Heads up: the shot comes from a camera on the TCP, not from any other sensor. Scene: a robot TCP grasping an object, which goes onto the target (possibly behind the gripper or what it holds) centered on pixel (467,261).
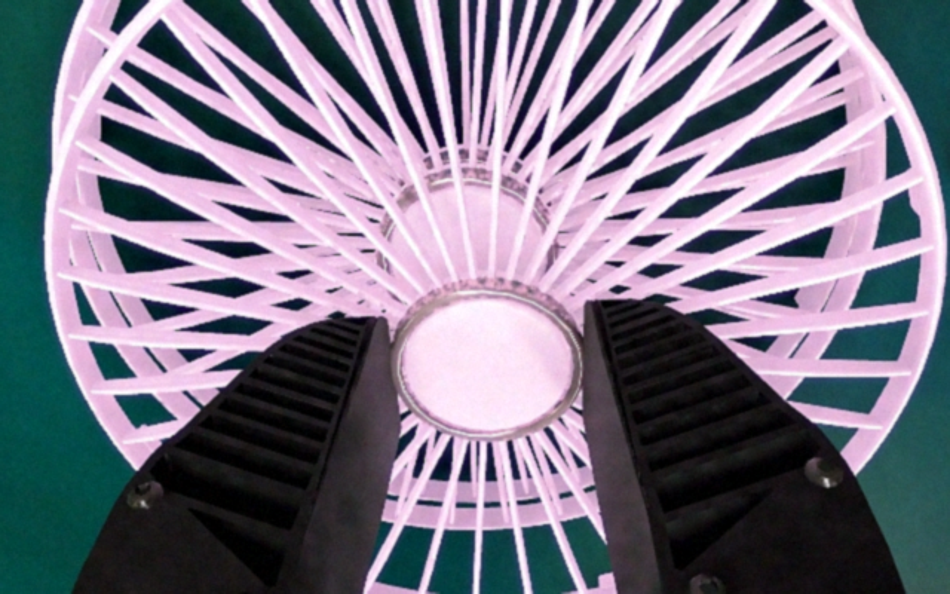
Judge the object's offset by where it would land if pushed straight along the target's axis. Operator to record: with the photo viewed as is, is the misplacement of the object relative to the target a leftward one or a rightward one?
Rightward

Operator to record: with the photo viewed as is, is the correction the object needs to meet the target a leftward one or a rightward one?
Leftward

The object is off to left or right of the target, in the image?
Right

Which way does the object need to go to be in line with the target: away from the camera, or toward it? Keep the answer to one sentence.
It needs to go toward the camera.

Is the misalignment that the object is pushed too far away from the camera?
Yes
